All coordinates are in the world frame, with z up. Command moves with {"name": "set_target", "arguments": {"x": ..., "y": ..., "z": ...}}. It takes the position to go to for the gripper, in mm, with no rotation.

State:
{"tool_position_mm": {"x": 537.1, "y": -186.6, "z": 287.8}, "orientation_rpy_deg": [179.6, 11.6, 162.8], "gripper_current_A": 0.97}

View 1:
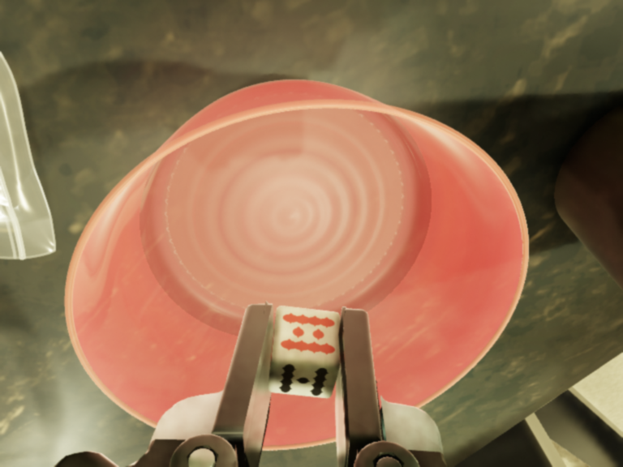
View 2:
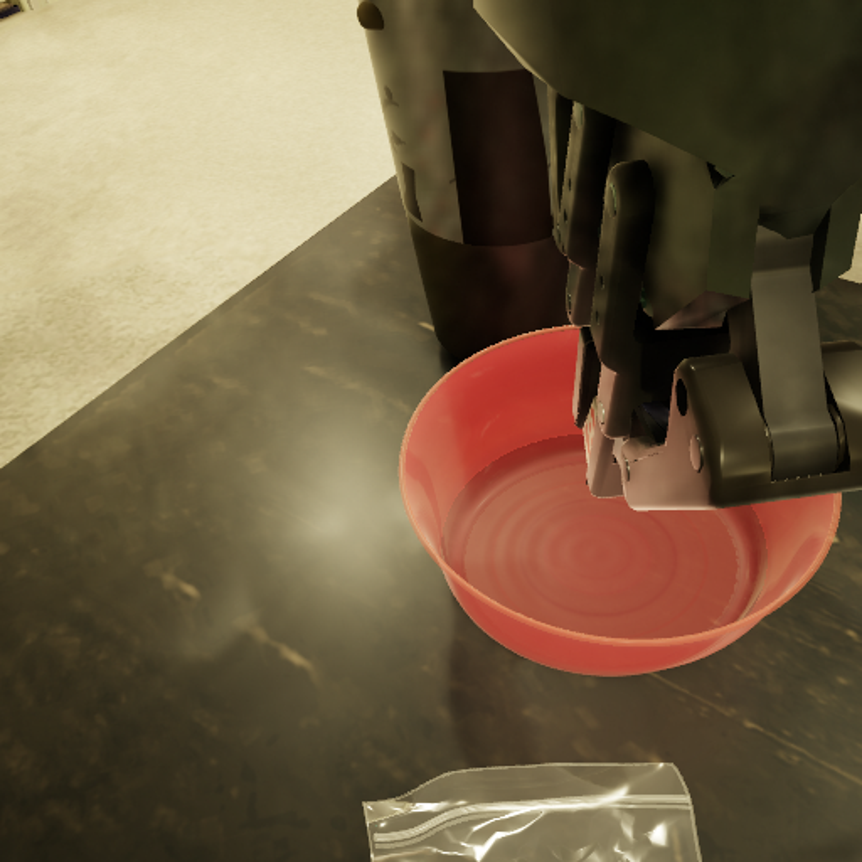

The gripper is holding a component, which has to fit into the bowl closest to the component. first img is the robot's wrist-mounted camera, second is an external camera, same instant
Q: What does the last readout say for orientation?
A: [179.6, 11.6, 162.8]
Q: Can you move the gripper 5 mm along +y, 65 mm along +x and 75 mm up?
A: {"name": "set_target", "arguments": {"x": 602.1, "y": -181.6, "z": 362.8}}
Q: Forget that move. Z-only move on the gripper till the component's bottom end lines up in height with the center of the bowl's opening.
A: {"name": "set_target", "arguments": {"x": 537.1, "y": -186.6, "z": 284.8}}
